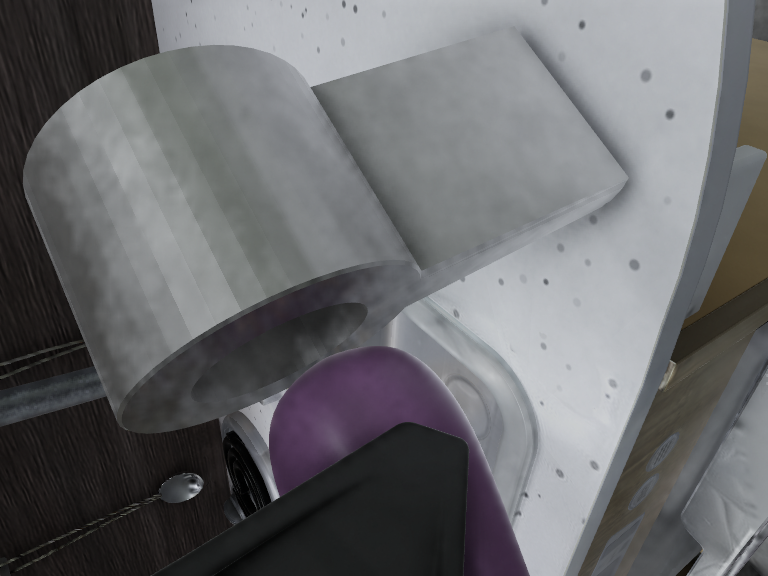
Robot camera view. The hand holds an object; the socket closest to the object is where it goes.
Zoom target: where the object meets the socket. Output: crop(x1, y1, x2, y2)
crop(90, 100, 530, 540)
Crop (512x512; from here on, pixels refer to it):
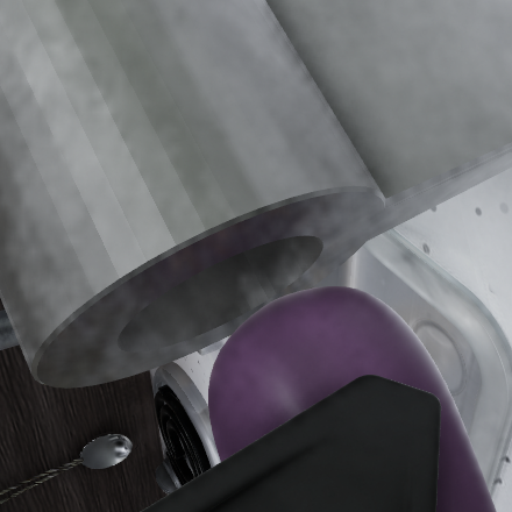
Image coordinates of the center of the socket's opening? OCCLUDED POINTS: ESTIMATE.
(225,296)
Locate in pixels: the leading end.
(276,299)
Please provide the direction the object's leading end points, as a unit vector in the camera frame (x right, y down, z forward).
[-0.45, -0.85, 0.29]
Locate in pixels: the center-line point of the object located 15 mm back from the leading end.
(313,378)
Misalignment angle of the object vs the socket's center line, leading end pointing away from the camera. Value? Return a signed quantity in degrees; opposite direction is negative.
1
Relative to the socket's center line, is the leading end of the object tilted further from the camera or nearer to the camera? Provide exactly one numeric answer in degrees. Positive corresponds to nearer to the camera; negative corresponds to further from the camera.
-1
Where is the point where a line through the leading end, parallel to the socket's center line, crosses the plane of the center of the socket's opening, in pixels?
(262,272)
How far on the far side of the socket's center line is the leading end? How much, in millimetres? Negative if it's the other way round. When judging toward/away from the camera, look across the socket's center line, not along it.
-2.7
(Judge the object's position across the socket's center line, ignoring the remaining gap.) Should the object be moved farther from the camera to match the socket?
Yes
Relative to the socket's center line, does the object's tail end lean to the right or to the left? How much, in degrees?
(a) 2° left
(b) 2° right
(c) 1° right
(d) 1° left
a
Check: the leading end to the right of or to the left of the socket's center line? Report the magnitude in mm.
right, 7.6 mm
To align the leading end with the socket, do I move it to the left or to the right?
left
